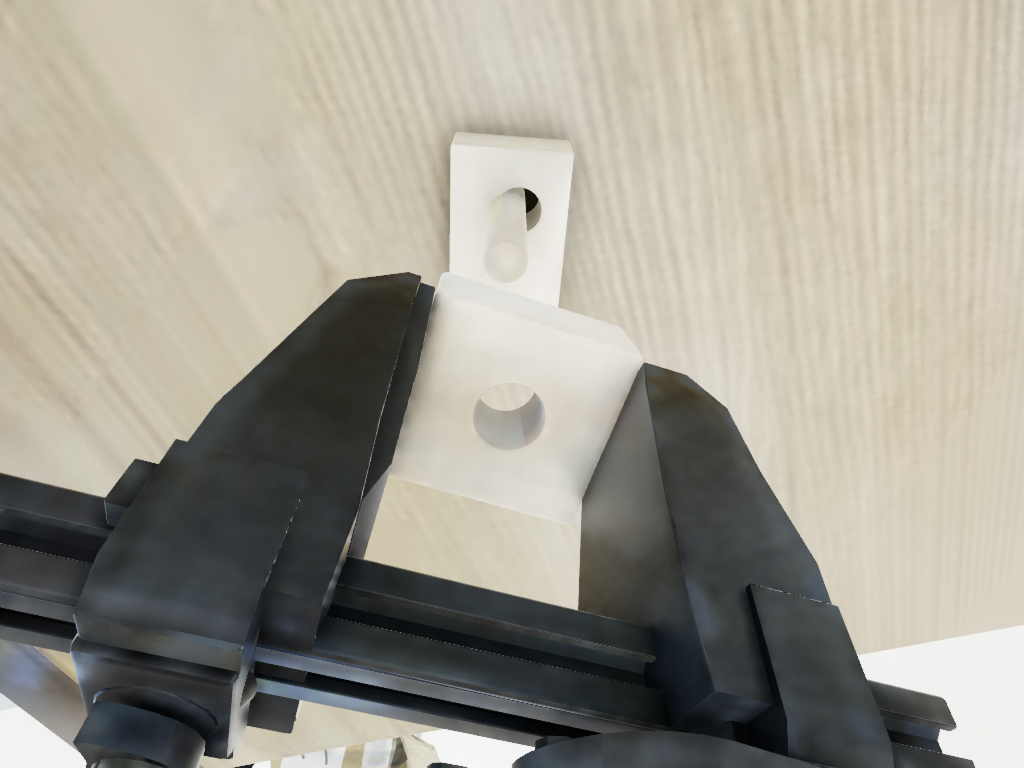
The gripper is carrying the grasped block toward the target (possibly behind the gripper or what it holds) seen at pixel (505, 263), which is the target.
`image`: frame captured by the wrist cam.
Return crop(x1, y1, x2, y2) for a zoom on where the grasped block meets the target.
crop(330, 120, 720, 510)
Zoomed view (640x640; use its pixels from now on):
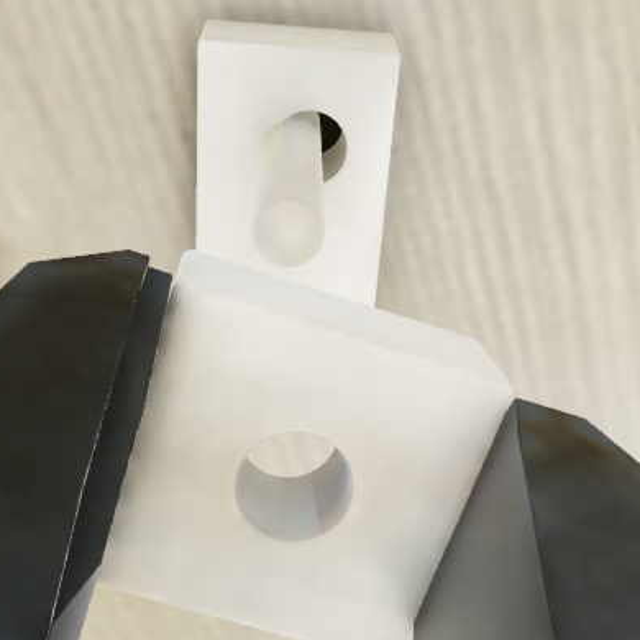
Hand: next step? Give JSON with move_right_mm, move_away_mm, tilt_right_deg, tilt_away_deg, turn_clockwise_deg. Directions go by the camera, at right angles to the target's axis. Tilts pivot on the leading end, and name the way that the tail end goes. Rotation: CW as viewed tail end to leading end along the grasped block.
{"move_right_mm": -0.8, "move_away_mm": -7.1, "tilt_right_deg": -3, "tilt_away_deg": 12, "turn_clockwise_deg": 0}
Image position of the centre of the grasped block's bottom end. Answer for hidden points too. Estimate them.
[289, 429]
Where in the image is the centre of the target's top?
[288, 234]
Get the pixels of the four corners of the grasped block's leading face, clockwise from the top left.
[185, 245], [481, 339], [380, 591], [105, 515]
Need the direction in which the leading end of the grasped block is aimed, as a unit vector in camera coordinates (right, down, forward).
[-0.05, -0.35, 0.94]
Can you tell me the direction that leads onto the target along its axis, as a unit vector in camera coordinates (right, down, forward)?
[0.01, -0.54, 0.84]
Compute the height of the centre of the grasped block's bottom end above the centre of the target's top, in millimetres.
34.0 mm
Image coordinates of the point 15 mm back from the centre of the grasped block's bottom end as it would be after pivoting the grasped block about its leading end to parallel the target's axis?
[287, 520]
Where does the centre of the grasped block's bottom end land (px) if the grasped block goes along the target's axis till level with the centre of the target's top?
[292, 287]
